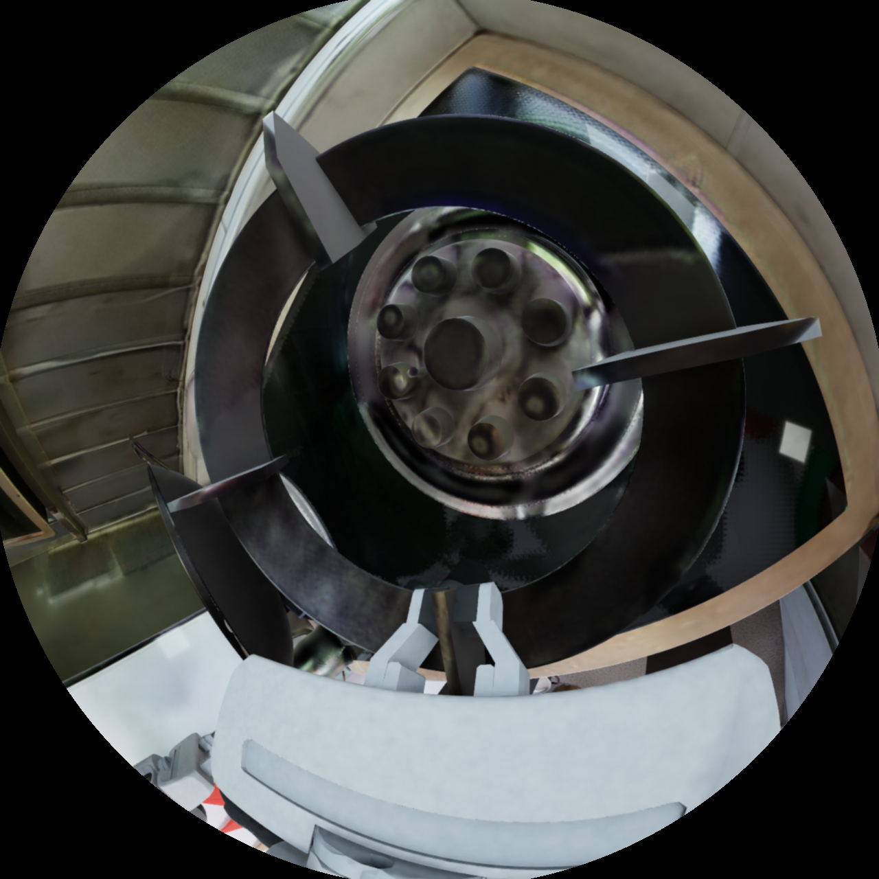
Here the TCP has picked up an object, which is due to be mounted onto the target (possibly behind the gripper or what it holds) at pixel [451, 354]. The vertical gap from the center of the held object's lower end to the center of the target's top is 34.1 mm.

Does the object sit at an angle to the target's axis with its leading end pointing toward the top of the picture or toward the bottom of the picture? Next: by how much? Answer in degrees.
1° down

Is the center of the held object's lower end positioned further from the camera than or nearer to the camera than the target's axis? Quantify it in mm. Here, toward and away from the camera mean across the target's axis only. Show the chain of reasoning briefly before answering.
Leading end at (432, 411), target at (451, 354)
Gap along the axis ≈ 34.1 mm
Pushed straight on, it lands at (465, 399)
Its miss has a component of 3.6 px nearer to the camera
Scale that way ≈ 1.58 px/mm
Offset = 3.6 / 1.58 = 2.3 mm
Final answer: 2.3 mm nearer

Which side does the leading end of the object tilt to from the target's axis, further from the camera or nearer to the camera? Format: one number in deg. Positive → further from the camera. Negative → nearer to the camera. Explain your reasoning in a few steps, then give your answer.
If it were straight, the object would be seen about 35° from end-on
It's seen about 19° from end-on
Its rear end leans 35 - 19 = 16° nearer to the camera, so its leading end points further from the camera
Final answer: 16

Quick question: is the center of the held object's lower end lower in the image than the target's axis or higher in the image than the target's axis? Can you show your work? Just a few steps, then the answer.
Leading end at (432, 411), target at (451, 354)
Gap along the axis ≈ 34.1 mm
Pushed straight on, it lands at (465, 399)
Its miss has a component of 47.0 px toward the bottom of the picture
Scale that way ≈ 1.79 px/mm
Offset = 47.0 / 1.79 = 26.3 mm
Final answer: Lower
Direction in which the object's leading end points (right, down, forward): [0.28, -0.23, 0.93]
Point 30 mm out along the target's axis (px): (421, 357)
